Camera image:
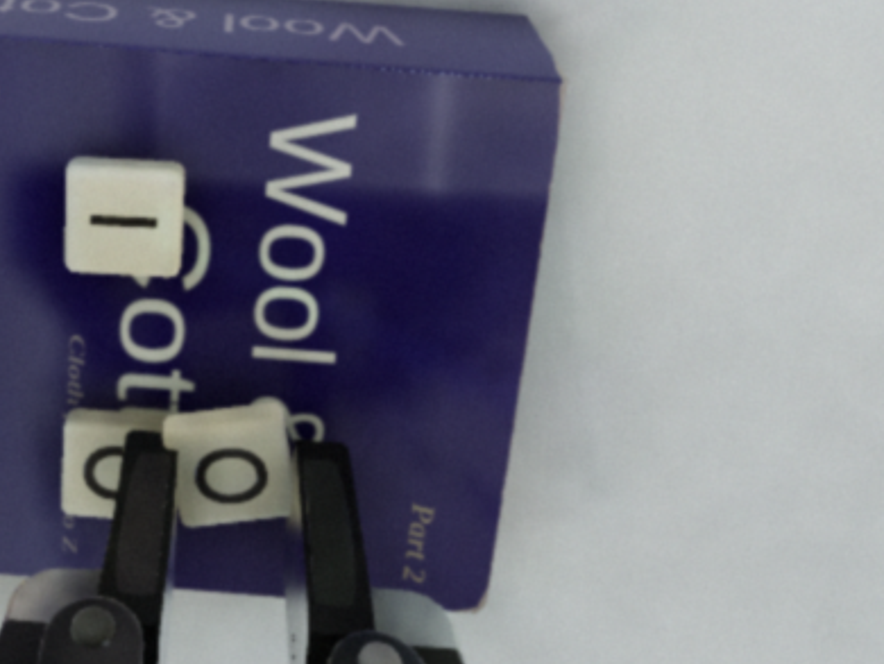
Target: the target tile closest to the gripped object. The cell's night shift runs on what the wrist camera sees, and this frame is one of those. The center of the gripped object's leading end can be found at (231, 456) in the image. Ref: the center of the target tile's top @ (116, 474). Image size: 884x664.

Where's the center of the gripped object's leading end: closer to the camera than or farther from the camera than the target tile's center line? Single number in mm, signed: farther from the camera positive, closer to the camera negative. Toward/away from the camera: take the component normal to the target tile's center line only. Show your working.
Leading end at (231, 456), target tile at (116, 474)
Gap along the axis ≈ 9.6 mm
Pushed straight on, it lands at (232, 422)
Its miss has a component of 65.4 px closer to the camera
Scale that way ≈ 5.05 px/mm
Offset = 65.4 / 5.05 = 13.0 mm
Answer: -13.0
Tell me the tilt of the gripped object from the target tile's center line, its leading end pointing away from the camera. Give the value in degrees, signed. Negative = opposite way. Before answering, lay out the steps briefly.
Leading end at (231, 456)
10 mm back along its center line: (229, 502)
If it were straight, that would be at (229, 497)
The difference has a component of 4.3 px farther from the camera
At about 5.67 px/mm, that's 4.3 / 5.67 = 0.8 mm
Its rear end leans asin(0.8 / 10) = 5° that way, so its leading end points closer to the camera
Answer: -5
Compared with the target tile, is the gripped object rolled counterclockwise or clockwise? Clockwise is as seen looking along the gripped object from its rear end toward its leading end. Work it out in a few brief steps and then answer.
Across its leading end, its midline runs from (173, 464) to (289, 449)
Matched to the target tile, that would run from (172, 452) to (290, 461)
So it's rolled about 14° counterclockwise
Answer: Counterclockwise
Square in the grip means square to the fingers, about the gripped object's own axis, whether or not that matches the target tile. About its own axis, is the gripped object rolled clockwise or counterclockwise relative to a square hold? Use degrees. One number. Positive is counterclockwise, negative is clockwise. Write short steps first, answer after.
Across its leading end, its midline runs from (173, 464) to (289, 449)
Square in the fingers, that would run from (172, 452) to (290, 461)
So it's rolled about 14° counterclockwise
Answer: 14
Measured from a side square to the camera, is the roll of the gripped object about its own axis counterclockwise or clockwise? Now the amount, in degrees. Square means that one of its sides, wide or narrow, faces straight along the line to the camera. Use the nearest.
11° counterclockwise
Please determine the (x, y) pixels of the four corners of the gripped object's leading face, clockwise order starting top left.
(162, 415), (280, 400), (298, 497), (183, 511)
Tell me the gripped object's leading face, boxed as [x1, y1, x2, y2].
[162, 400, 298, 511]
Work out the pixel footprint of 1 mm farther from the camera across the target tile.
5.0
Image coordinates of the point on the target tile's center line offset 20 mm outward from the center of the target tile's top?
(99, 556)
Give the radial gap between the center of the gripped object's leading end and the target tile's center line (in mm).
22.9
